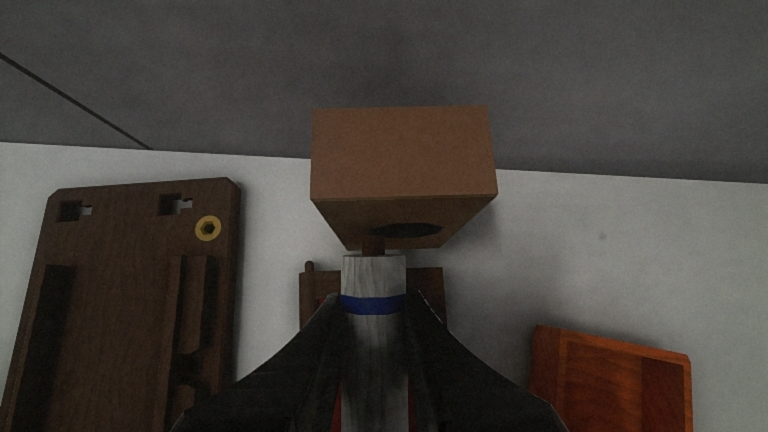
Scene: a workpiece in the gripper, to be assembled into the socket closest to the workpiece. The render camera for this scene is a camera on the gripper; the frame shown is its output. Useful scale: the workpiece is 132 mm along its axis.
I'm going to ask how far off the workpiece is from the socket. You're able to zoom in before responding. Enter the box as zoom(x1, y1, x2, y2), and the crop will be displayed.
zoom(240, 122, 550, 432)
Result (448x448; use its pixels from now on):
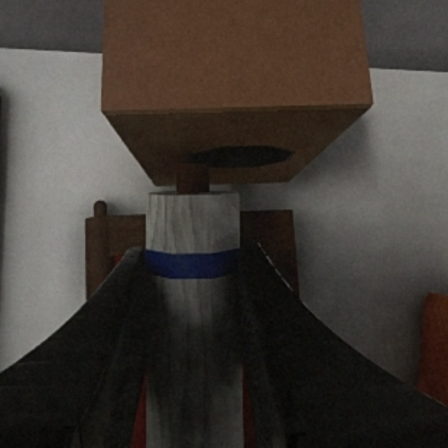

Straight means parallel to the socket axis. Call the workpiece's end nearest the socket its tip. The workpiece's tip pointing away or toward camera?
toward

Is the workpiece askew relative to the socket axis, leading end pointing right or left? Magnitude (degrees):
1° right

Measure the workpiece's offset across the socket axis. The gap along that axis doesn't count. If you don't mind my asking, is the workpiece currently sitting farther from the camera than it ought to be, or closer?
closer

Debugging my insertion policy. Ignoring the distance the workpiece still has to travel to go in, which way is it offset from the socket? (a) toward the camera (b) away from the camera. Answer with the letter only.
a
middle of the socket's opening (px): [240, 157]
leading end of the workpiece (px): [192, 162]
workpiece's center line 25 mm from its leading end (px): [193, 256]
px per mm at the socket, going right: 3.6
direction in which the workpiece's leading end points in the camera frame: [-0.01, -1.00, 0.08]
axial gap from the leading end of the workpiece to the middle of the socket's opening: 1 mm
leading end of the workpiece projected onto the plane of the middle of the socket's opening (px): [192, 157]
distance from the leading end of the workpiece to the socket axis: 14 mm
